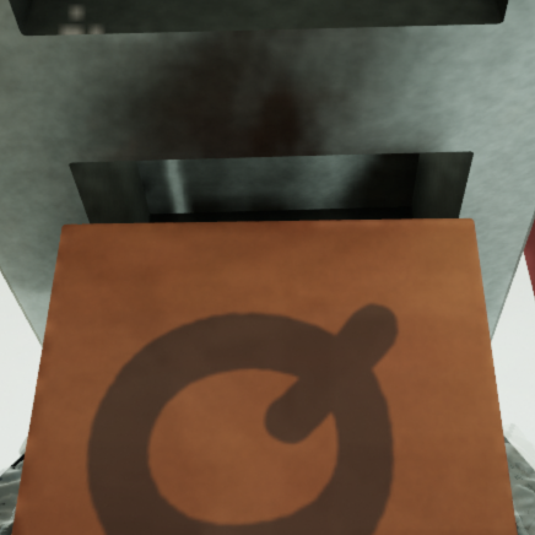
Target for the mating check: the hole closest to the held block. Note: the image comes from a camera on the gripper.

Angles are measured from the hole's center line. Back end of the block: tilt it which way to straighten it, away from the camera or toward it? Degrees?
Toward the camera, 7°
